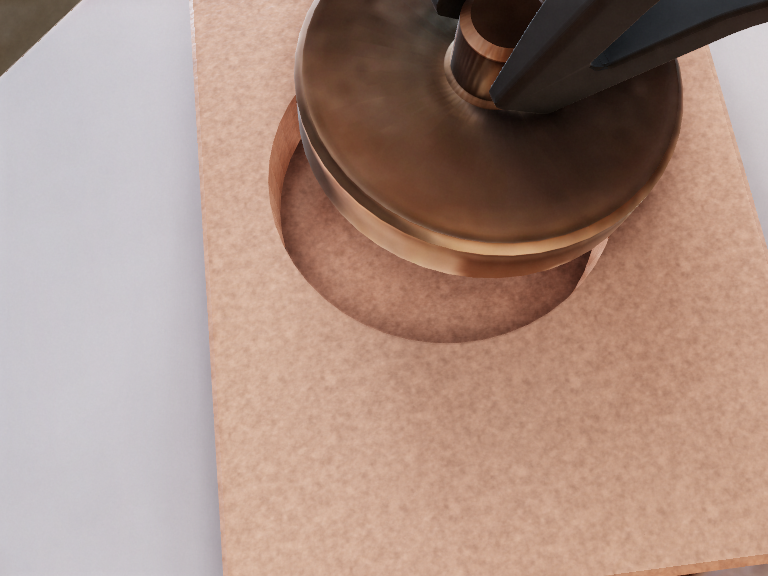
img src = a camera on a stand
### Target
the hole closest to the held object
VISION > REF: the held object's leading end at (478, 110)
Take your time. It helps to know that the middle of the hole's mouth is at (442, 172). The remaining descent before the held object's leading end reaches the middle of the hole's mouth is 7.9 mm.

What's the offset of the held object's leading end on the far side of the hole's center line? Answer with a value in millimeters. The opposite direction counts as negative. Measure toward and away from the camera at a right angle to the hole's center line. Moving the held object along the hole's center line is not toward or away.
10.2
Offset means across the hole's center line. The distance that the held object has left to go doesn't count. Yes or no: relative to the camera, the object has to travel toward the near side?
Yes
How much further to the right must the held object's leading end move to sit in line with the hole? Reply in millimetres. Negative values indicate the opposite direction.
-4.6
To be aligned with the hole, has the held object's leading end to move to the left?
Yes
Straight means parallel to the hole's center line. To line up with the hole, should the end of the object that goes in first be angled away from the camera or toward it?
away
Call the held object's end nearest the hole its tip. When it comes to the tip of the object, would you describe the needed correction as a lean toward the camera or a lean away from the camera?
Away
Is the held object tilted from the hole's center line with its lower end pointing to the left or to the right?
Left
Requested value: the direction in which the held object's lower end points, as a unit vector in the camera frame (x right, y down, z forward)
[-0.05, 0.31, 0.95]
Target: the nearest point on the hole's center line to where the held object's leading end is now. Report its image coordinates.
(445, 153)
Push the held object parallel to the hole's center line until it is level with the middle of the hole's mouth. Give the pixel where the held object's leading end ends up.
(473, 131)
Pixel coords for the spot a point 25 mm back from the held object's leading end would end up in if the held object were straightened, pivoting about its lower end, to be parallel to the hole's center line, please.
(495, 30)
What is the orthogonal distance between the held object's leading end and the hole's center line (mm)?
11.2 mm
